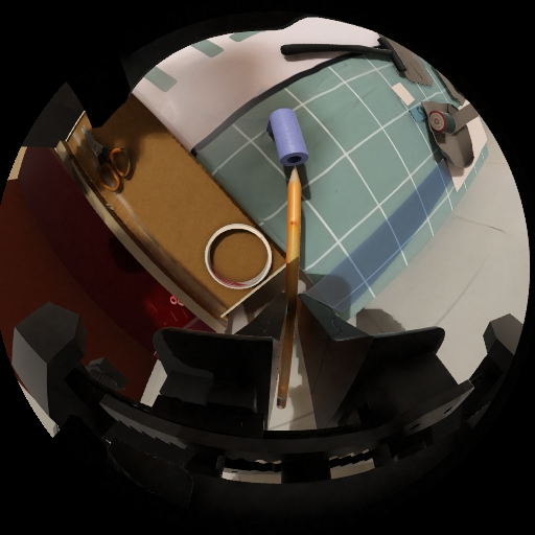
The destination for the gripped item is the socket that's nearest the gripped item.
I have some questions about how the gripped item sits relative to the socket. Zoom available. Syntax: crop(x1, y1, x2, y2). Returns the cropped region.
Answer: crop(240, 130, 350, 240)
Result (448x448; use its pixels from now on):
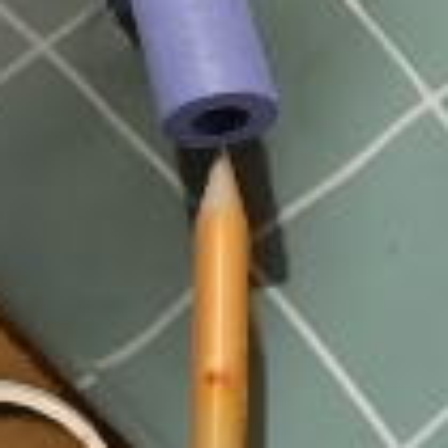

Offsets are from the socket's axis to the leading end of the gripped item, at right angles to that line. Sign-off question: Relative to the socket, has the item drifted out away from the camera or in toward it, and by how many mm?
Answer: Out away from the camera, 3.4 mm

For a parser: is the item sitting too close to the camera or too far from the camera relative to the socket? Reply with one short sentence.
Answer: It is too far from the camera.
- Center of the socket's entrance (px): (220, 121)
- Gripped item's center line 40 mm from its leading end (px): (218, 399)
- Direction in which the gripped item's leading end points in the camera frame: [0.04, -1.00, -0.09]
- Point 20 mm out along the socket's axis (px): (250, 243)
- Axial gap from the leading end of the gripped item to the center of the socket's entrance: 1.6 mm
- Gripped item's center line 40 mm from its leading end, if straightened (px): (277, 396)
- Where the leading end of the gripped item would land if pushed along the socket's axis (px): (219, 131)
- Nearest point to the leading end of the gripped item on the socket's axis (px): (223, 130)
